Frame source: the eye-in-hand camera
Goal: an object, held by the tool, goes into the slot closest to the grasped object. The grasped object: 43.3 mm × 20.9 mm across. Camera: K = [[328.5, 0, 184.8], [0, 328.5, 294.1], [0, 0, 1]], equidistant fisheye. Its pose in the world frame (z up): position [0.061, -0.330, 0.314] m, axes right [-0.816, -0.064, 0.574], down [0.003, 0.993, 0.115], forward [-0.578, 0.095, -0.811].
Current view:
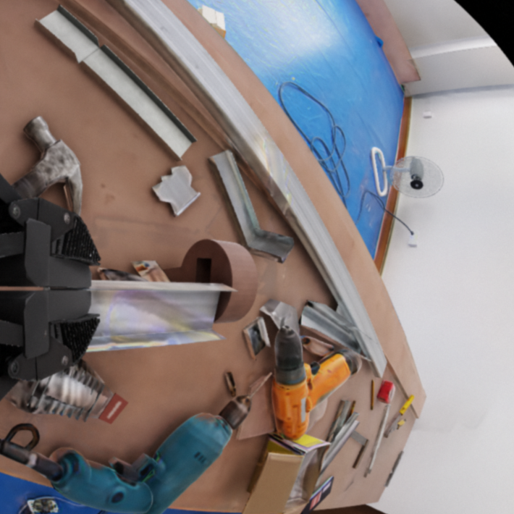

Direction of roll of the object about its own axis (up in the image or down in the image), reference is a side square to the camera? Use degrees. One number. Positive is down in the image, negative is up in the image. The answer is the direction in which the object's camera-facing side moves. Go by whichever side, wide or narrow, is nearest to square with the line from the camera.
22

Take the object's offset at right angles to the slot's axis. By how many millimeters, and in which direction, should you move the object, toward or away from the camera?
31.5 mm away from the camera

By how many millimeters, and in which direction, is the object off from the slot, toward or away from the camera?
31.5 mm toward the camera

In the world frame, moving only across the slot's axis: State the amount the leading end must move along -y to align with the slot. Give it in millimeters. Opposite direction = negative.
22.3

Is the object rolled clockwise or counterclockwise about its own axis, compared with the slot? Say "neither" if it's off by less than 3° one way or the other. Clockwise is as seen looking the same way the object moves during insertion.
Clockwise

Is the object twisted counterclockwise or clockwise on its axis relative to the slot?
Clockwise

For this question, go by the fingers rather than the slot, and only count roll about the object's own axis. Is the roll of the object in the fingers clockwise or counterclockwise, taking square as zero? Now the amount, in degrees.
Clockwise, 18°

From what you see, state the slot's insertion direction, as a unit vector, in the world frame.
[-1.00, 0.00, 0.00]

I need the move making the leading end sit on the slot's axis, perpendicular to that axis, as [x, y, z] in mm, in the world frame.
[0.0, -22.3, -34.5]

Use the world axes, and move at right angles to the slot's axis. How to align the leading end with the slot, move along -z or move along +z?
-z

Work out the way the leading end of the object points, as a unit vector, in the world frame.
[-1.00, 0.01, 0.00]
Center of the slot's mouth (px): (202, 281)
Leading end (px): (224, 311)
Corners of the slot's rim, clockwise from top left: (197, 257), (211, 258), (208, 306), (194, 303)
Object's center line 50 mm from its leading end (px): (175, 312)
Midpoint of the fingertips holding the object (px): (84, 289)
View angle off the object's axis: 48°
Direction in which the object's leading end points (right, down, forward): [0.81, 0.00, 0.58]
